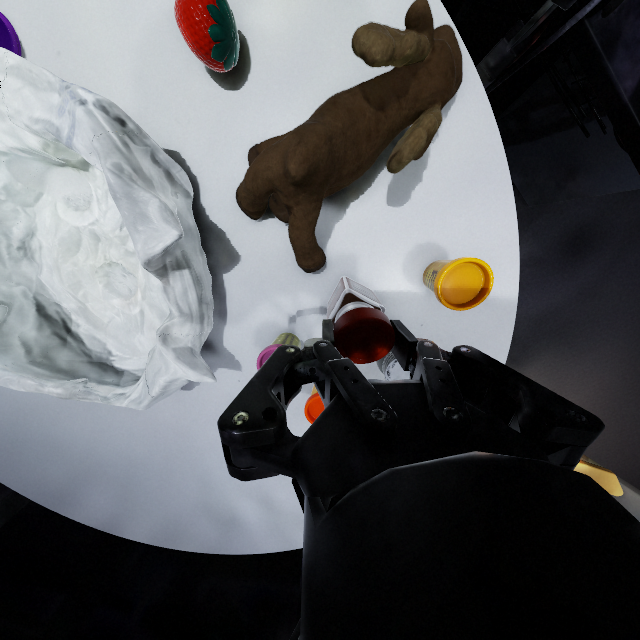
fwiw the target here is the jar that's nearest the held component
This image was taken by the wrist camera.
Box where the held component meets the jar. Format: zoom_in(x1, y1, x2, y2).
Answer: zoom_in(300, 270, 400, 370)
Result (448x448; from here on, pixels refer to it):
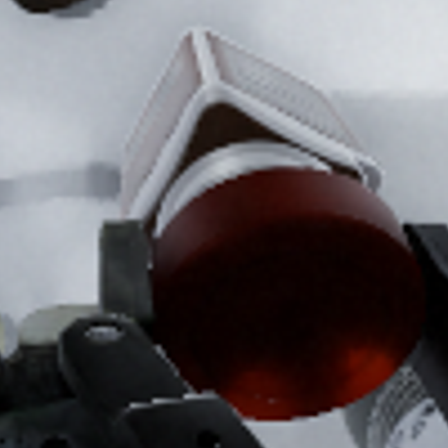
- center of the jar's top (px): (263, 268)
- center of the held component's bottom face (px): (274, 275)
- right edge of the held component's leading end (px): (405, 240)
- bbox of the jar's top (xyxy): [156, 165, 372, 363]
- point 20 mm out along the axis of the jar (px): (277, 316)
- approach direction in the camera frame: [0.06, -0.34, 0.94]
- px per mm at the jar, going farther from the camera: 5.2
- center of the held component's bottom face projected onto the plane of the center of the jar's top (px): (269, 257)
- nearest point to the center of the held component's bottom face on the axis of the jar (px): (268, 285)
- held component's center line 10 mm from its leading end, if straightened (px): (282, 299)
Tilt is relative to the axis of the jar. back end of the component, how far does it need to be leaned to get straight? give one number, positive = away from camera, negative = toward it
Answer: -16°
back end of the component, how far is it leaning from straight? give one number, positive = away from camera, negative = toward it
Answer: +16°
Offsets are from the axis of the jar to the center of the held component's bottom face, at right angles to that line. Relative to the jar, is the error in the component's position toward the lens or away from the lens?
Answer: Toward the lens
